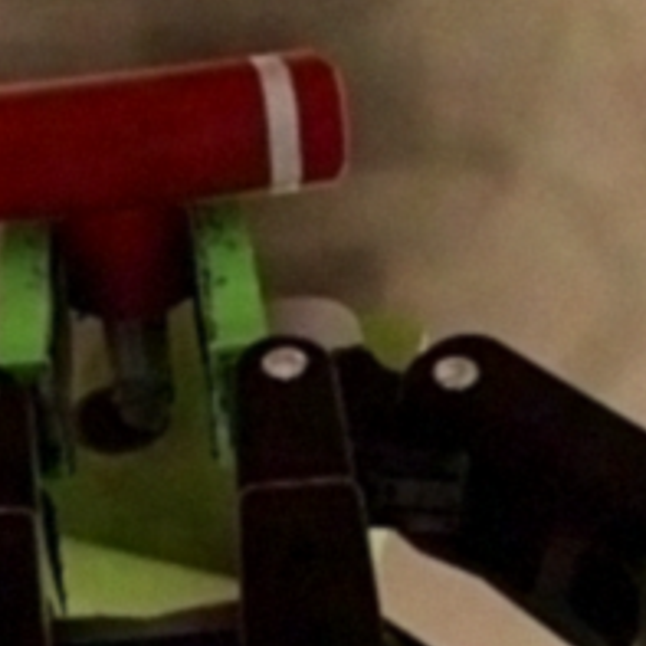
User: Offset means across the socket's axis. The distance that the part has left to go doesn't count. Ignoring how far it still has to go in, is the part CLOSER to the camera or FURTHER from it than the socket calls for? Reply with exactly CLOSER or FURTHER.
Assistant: CLOSER
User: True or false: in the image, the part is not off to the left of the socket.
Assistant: True
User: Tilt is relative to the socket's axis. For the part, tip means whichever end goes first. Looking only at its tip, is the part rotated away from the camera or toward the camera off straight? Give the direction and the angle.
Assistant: Toward the camera, 14°
